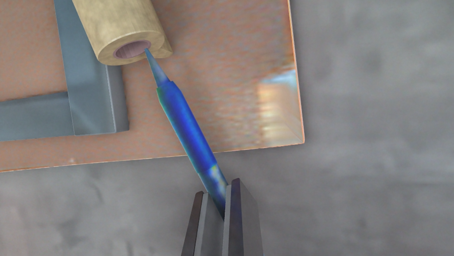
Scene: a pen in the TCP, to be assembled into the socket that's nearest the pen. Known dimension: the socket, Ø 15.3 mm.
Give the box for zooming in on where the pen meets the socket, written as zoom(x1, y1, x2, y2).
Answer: zoom(70, 10, 190, 130)
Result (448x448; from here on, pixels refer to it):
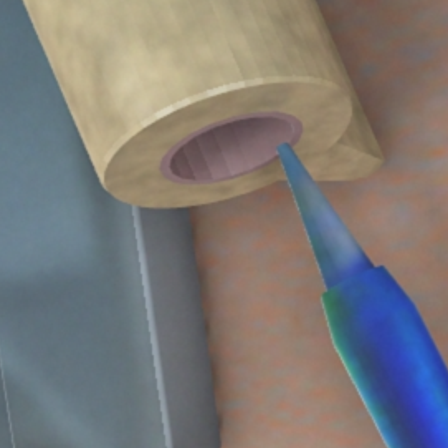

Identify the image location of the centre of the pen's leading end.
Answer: [282, 145]

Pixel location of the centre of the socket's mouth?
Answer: [233, 149]

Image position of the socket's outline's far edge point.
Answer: [244, 171]

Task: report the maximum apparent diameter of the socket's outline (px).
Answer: 129

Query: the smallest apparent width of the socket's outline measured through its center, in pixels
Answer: 51

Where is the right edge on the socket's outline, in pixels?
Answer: [294, 128]

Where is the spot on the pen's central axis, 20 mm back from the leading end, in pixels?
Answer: [357, 292]

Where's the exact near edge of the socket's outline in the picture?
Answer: [220, 124]

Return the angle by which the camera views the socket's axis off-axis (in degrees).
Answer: 68

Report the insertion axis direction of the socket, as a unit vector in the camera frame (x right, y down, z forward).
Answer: [-0.40, -0.92, 0.01]

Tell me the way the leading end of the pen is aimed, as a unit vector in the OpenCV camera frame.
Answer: [-0.44, -0.89, -0.12]

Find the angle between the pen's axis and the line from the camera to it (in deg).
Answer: 76

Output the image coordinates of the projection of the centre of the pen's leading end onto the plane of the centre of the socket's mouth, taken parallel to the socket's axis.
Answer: [279, 139]

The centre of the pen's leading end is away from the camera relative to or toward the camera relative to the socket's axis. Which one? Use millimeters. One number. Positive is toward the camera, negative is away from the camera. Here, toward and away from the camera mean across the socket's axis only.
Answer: -1.6

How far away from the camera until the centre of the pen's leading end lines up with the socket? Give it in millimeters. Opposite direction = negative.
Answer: -1.6

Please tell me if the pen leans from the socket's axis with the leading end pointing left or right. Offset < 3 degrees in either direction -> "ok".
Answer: left

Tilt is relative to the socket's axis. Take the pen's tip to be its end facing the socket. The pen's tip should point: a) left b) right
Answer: b

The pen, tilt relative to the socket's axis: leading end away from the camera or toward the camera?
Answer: toward

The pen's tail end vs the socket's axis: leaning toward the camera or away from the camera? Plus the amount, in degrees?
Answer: 7 degrees away
